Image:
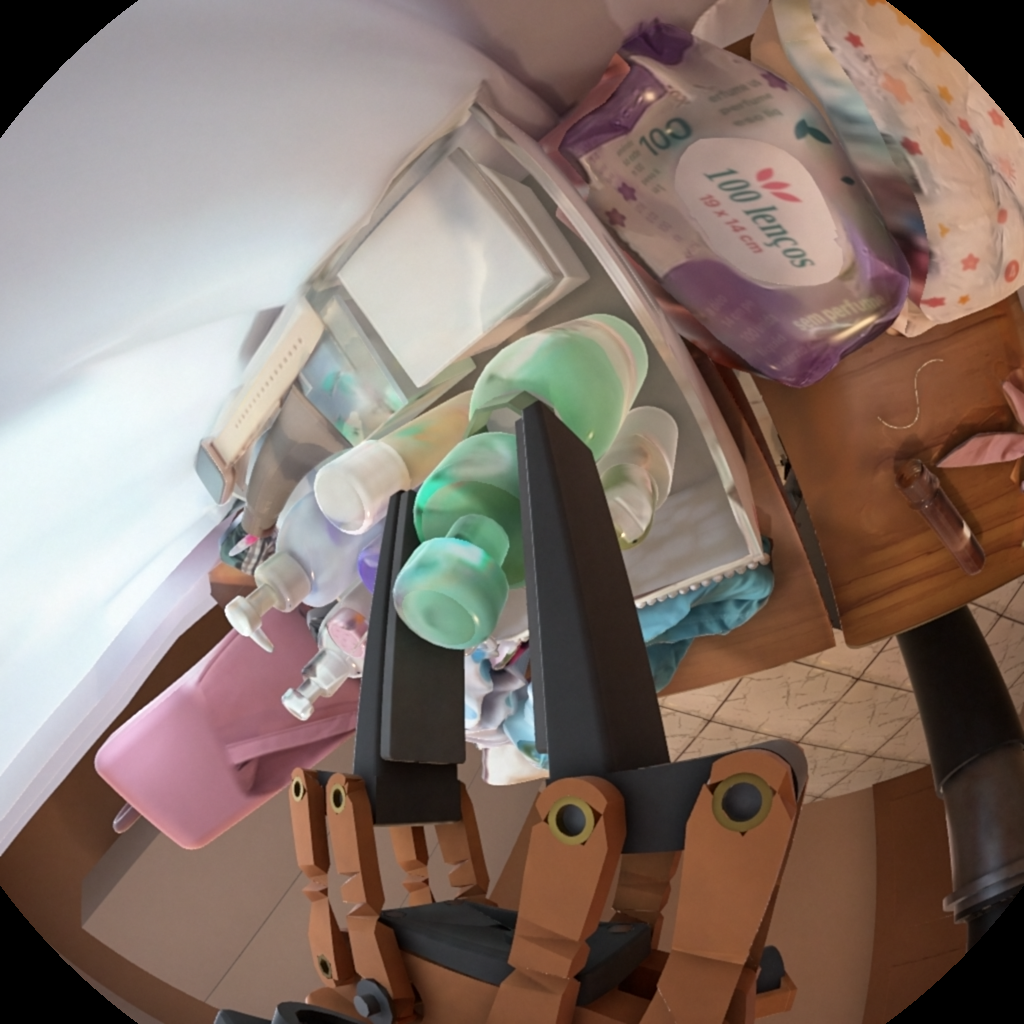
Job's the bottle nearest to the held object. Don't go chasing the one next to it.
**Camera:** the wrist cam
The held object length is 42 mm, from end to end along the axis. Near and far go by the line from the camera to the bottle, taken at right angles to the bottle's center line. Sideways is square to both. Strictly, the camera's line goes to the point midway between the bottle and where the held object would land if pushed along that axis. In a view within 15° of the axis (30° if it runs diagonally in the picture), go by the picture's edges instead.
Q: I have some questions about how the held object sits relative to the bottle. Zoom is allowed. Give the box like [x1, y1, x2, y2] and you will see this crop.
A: [300, 370, 630, 700]
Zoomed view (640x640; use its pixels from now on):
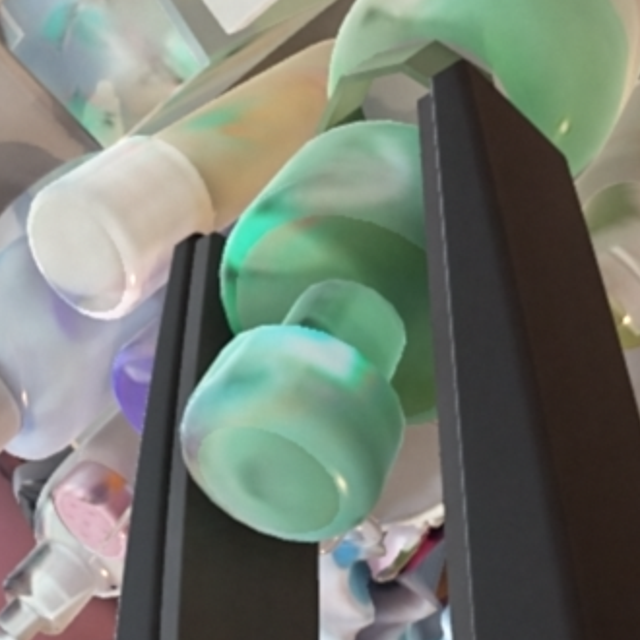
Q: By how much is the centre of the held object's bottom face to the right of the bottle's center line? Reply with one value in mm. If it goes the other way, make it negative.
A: 9.0
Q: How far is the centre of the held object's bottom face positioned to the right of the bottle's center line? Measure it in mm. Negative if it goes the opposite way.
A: 9.0
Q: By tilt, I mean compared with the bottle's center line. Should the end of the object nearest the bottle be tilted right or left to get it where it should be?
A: right
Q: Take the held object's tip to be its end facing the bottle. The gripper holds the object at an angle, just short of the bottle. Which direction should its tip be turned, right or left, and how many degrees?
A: Right, 7 degrees
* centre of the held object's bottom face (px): x=395, y=242
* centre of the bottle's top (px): x=396, y=148
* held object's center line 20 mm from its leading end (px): x=344, y=336
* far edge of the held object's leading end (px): x=323, y=313
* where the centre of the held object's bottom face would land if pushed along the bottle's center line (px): x=460, y=168
